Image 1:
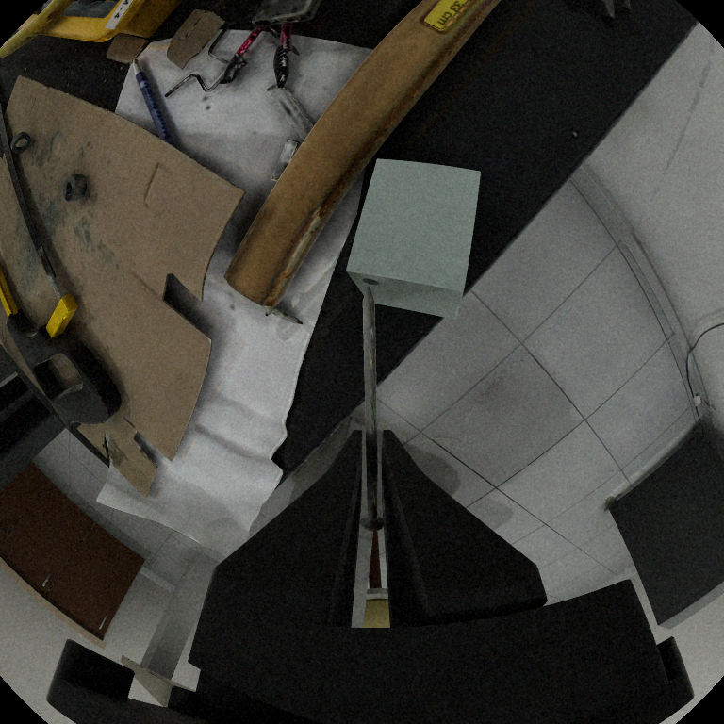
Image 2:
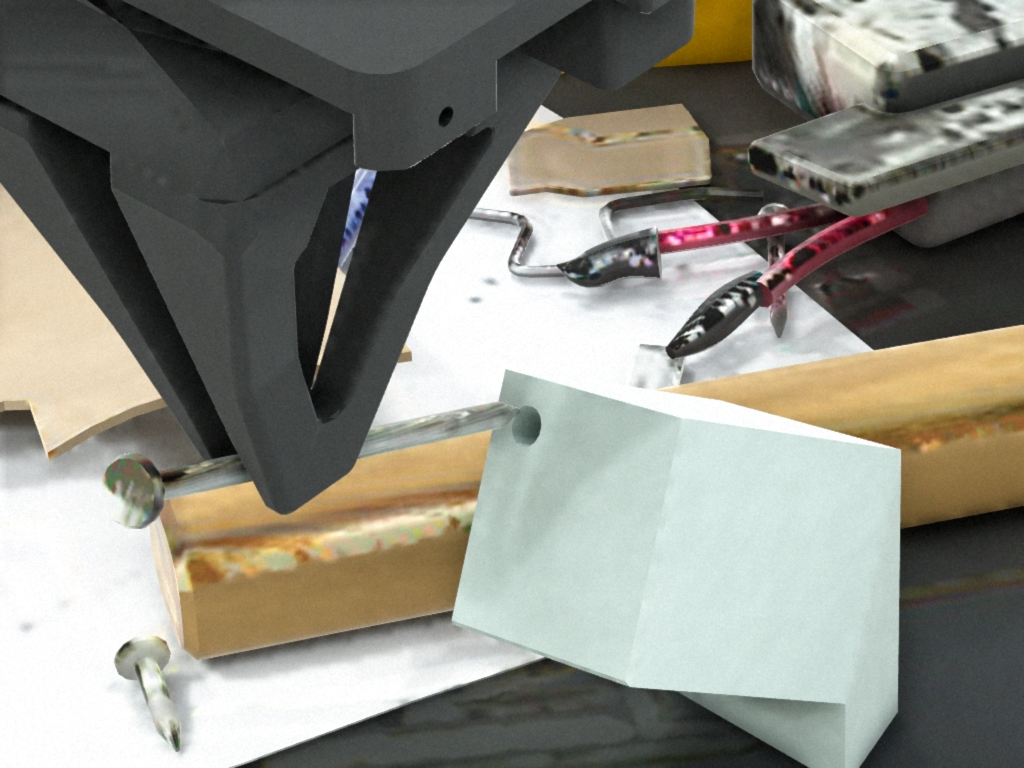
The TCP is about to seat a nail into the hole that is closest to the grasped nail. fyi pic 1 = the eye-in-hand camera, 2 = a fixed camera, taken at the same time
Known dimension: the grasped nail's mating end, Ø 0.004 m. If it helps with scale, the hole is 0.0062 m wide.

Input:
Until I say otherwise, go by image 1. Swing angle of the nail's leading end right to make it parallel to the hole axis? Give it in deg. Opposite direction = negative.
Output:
+15
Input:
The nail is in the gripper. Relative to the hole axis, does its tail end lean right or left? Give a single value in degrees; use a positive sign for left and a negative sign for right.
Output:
-15
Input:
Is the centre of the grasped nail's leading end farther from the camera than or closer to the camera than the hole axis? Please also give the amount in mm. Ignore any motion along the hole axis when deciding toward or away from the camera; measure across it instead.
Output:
Closer, 2.0 mm
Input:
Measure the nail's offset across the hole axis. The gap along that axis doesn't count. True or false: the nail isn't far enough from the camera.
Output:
True
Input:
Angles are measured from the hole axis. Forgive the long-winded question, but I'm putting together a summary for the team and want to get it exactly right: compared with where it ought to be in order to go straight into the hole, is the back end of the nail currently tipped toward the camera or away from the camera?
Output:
Away
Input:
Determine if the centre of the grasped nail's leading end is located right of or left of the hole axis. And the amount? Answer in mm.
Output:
Left, 0.5 mm
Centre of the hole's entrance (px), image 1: [370, 281]
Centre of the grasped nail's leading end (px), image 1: [368, 286]
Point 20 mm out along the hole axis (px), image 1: [357, 338]
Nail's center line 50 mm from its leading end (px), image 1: [371, 433]
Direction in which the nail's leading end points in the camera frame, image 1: [-0.02, -1.00, -0.08]
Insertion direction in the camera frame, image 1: [0.23, -0.97, 0.04]
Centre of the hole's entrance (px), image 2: [526, 426]
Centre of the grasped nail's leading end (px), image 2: [517, 410]
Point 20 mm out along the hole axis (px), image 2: [427, 412]
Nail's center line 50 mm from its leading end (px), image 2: [307, 454]
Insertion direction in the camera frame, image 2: [0.71, 0.11, 0.69]
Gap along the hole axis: 2.4 mm
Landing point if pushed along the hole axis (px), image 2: [529, 412]
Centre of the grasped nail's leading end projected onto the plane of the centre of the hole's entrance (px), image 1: [369, 279]
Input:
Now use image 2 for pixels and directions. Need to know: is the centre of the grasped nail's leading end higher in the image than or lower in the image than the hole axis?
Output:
Higher
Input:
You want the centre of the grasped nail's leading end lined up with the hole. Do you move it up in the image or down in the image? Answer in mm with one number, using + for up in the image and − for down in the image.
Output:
-2.1
